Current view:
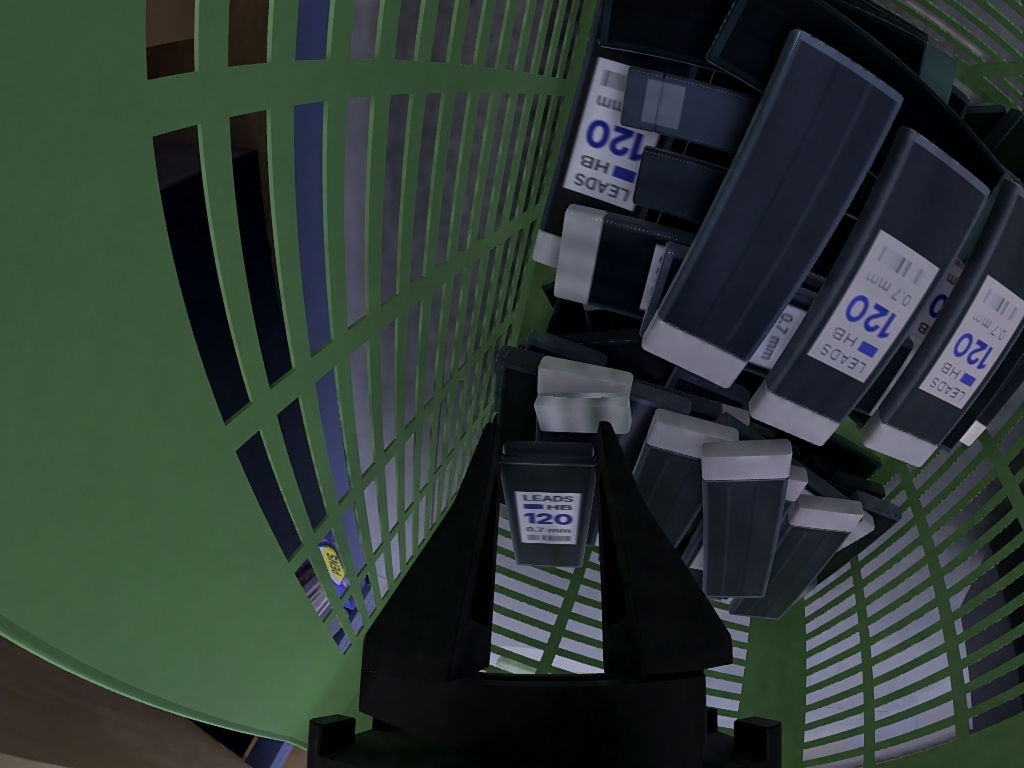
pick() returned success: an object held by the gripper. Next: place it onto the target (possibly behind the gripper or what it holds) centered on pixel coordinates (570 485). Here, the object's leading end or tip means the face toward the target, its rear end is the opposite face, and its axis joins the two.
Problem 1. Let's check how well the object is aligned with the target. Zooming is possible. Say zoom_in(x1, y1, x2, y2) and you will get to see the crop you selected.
zoom_in(450, 310, 770, 630)
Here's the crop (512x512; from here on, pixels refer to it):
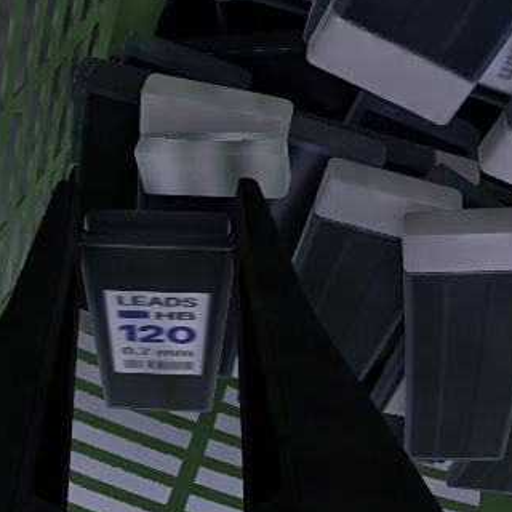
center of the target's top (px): (192, 281)
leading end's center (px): (159, 316)
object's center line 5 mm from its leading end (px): (158, 333)
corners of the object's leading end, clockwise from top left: (79, 204), (237, 209), (212, 388), (107, 384)
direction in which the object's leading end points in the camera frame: [0.09, -0.72, 0.69]
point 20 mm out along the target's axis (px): (171, 342)
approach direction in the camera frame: [0.33, -0.60, 0.73]
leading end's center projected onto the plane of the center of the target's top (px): (171, 280)
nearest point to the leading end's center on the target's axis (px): (180, 317)

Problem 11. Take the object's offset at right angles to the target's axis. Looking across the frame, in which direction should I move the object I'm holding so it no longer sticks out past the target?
To the right.

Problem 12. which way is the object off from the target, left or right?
left

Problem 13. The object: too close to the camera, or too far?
Too far

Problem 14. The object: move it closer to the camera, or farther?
Closer

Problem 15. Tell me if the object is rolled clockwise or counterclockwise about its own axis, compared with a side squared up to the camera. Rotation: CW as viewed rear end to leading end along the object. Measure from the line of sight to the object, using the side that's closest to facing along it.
counterclockwise

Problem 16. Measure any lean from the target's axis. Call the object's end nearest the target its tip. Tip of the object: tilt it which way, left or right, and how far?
14° to the right

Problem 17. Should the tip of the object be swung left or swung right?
It should be swung right.

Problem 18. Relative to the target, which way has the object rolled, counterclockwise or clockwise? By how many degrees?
2° counterclockwise

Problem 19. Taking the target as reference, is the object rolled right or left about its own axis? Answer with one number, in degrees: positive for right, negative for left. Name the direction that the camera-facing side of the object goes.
-2

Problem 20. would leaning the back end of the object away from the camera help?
no
